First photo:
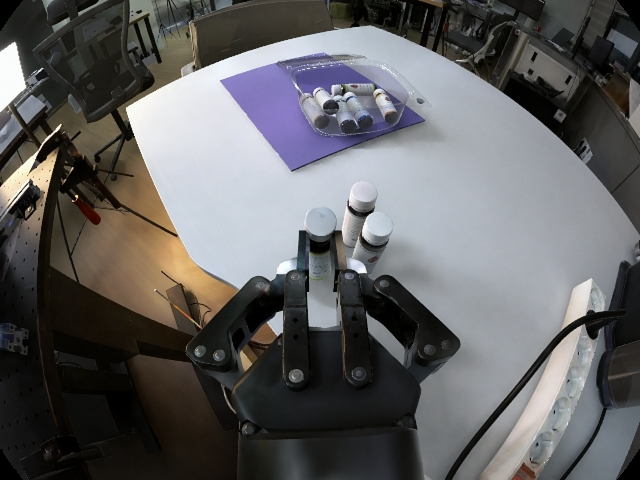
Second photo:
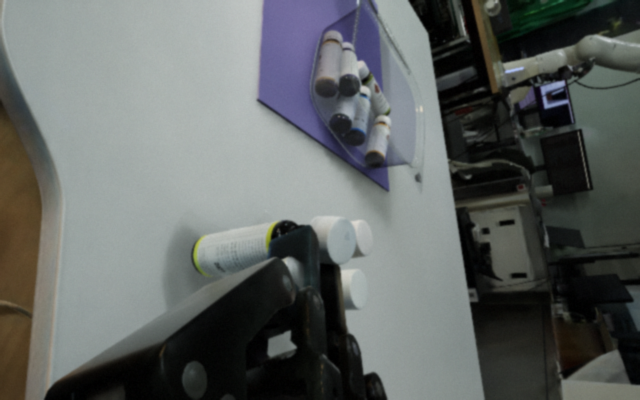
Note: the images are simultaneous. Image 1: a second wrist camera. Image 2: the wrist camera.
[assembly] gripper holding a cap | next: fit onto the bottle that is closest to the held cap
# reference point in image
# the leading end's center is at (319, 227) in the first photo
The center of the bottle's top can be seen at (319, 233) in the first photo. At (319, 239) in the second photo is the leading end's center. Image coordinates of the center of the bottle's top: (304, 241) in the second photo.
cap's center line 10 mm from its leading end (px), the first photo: (320, 222)
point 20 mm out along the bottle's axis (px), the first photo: (320, 218)
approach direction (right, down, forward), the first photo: [-0.03, 0.47, 0.88]
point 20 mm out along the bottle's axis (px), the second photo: (341, 235)
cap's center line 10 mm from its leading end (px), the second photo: (336, 240)
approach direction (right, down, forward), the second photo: [-0.83, 0.18, 0.53]
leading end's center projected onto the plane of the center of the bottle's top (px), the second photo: (305, 241)
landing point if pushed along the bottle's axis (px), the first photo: (319, 232)
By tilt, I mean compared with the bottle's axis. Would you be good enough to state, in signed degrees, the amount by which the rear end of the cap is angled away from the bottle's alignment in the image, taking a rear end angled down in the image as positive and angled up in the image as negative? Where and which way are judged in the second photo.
+10°
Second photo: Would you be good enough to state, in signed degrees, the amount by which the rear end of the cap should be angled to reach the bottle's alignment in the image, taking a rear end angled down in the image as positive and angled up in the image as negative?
-10°
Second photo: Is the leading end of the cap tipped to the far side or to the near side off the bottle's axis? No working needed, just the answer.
far side
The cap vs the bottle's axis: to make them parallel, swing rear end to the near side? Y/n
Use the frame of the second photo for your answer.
no
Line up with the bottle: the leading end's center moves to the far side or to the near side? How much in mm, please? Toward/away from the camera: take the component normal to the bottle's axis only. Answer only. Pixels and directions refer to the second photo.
0 mm
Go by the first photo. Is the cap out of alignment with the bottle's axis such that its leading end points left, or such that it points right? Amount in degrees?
left, 2°
